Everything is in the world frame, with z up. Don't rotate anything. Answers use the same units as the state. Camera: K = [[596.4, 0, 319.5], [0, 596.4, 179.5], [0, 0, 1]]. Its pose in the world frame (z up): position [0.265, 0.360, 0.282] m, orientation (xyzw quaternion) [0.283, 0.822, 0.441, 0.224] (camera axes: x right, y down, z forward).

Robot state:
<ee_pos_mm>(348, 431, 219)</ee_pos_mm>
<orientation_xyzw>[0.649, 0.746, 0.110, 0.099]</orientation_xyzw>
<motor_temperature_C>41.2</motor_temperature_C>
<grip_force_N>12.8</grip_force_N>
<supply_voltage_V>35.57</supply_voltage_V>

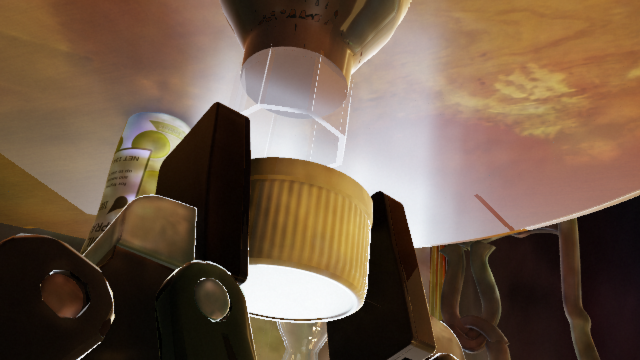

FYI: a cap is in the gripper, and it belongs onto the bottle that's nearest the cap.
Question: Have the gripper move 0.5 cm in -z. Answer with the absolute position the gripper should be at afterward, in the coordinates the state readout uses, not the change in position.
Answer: (348, 431, 214)

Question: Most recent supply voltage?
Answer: 35.57 V
